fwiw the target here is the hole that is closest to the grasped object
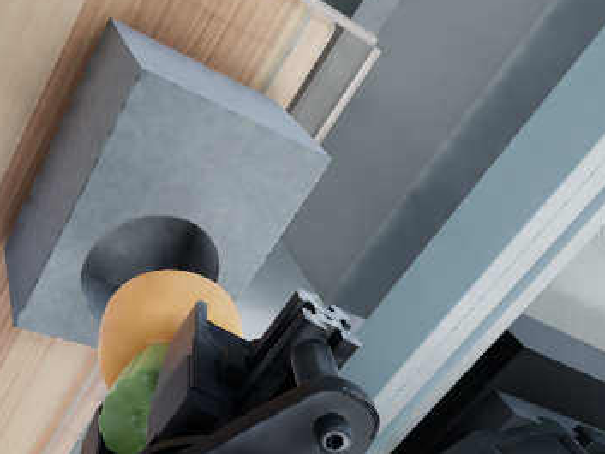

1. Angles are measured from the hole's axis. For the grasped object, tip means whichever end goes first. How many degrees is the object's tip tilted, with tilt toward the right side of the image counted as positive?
11°
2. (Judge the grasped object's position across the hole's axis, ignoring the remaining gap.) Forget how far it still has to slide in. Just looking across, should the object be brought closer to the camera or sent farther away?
farther away
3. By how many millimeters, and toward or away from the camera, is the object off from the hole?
2.3 mm toward the camera.
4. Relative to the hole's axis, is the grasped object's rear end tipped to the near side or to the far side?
Near side
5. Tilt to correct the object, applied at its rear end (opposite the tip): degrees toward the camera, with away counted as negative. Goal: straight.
-10°
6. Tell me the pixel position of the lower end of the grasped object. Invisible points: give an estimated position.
(170, 327)
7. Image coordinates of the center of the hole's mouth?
(151, 277)
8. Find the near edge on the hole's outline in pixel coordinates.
(128, 219)
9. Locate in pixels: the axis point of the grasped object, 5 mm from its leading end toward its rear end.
(170, 337)
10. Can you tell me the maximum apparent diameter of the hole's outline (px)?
142 px
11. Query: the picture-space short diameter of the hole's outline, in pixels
114 px
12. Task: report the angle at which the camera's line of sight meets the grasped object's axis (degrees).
32°
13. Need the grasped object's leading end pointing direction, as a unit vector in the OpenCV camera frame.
[0.01, -0.52, 0.85]
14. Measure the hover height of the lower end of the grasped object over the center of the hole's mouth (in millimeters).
27.9 mm
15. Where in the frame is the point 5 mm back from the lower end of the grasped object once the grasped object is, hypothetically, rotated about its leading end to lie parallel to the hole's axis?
(175, 338)
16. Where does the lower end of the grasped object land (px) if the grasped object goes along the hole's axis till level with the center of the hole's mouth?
(148, 271)
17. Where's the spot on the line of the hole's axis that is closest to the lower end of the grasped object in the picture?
(173, 333)
